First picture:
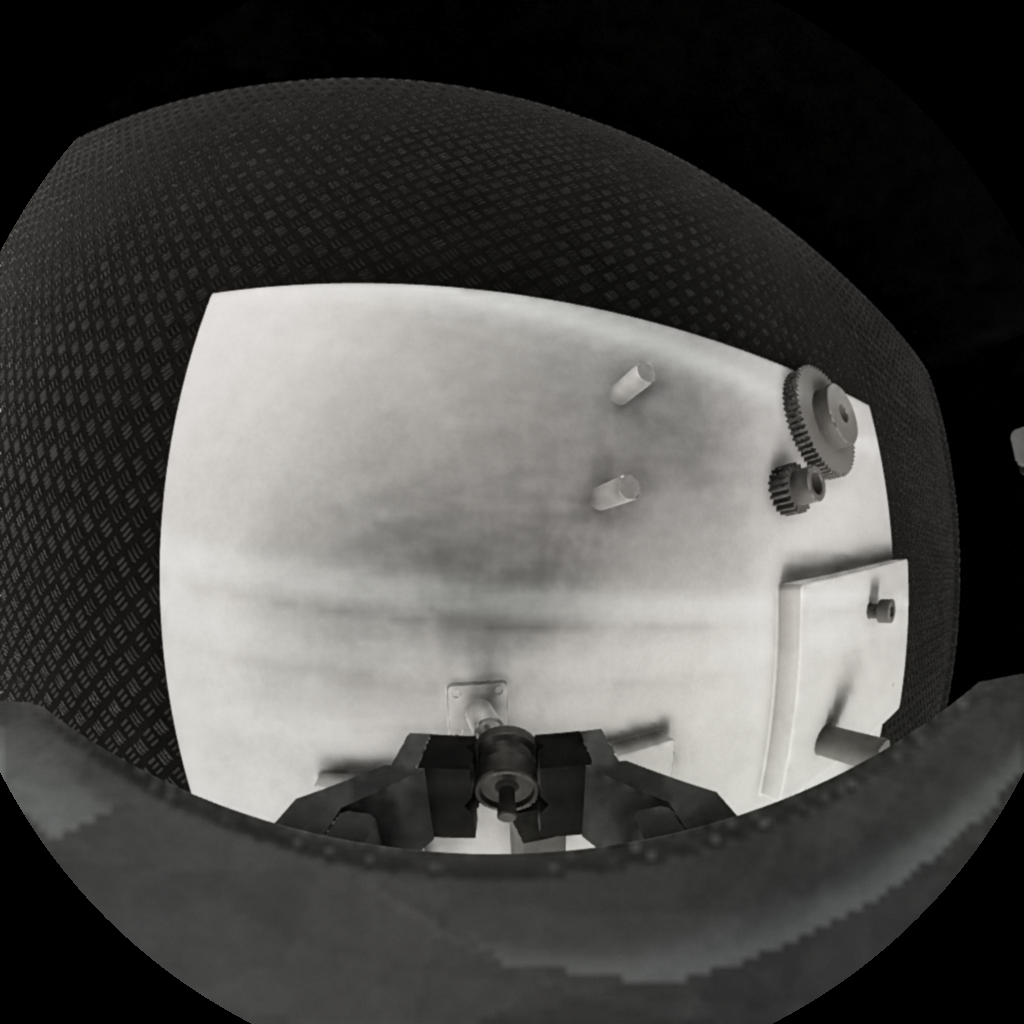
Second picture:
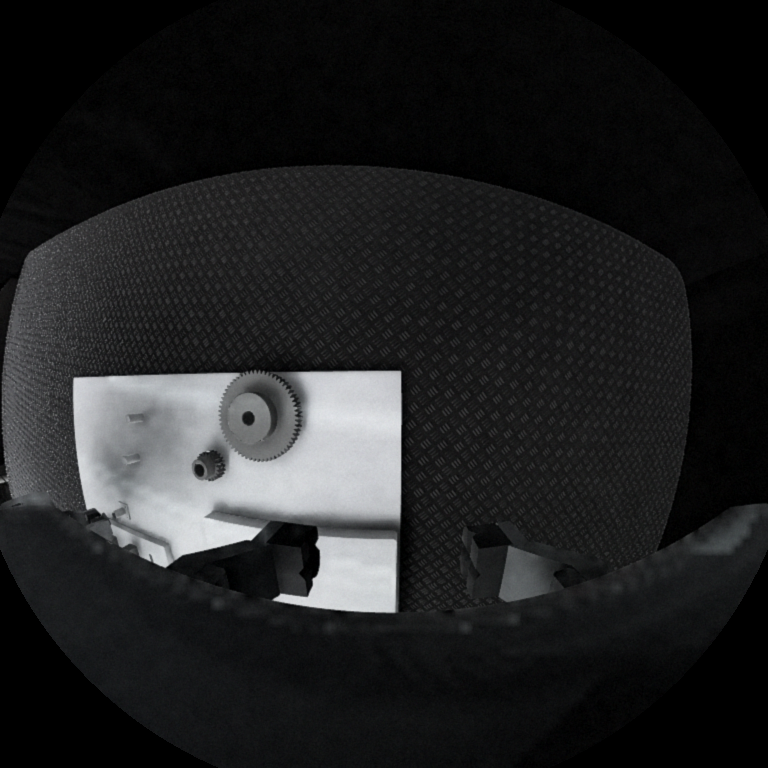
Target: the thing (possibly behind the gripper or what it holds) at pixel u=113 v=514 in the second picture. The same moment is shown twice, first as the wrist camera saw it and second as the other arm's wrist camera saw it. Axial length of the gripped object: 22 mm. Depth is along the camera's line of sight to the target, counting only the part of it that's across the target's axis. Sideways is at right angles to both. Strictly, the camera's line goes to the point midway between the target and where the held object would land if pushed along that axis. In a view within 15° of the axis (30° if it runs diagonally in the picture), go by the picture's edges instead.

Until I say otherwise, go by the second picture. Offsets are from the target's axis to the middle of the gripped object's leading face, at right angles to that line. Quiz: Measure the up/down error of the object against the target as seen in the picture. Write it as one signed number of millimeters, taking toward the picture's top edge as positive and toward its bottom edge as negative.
-0.9 mm
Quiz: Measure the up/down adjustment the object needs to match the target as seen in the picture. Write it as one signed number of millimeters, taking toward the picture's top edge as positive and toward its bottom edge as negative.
+0.9 mm
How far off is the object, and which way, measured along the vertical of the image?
0.9 mm toward the bottom
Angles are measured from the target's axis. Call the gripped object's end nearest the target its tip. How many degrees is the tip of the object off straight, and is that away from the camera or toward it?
18°, toward the camera
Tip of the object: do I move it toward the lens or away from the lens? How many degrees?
Away from the lens, 18°
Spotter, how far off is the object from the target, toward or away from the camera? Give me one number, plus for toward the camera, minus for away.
+1.6 mm
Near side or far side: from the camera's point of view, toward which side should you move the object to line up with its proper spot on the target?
Far side
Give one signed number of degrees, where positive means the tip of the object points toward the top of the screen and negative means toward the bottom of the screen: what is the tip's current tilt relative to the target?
7
